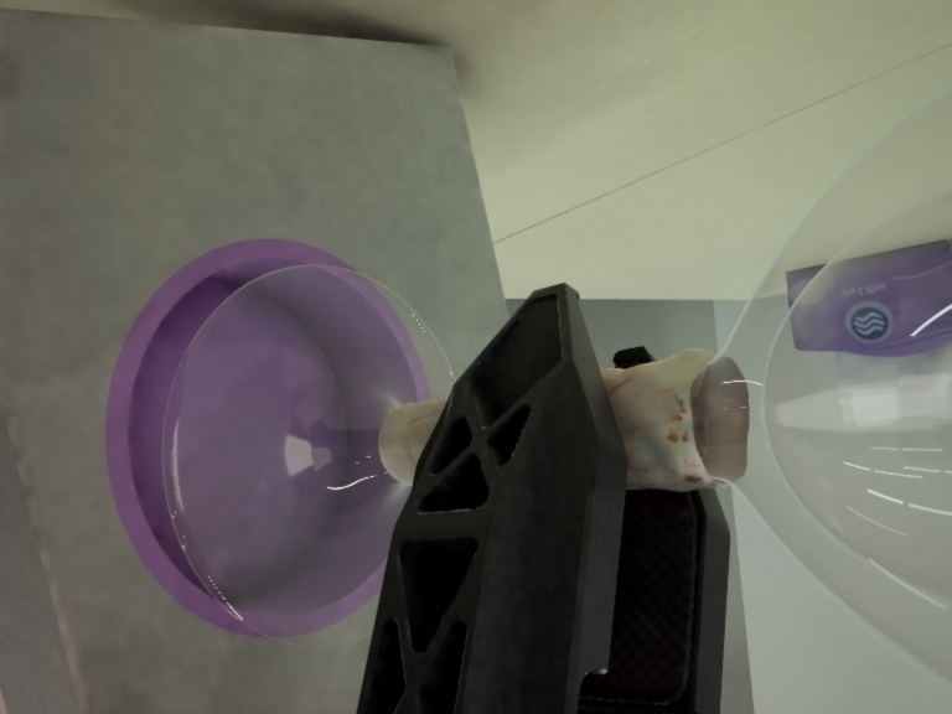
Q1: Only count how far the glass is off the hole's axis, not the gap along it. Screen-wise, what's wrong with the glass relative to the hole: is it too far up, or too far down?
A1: It's too far down on the screen.
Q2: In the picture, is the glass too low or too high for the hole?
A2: It's too low in the picture.
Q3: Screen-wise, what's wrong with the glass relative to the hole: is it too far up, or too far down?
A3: It's too far down on the screen.
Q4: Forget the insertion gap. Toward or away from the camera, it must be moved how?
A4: Away from the camera
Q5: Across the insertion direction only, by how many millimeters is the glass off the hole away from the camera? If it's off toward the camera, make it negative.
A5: -7.4 mm
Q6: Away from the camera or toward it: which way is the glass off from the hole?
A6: toward
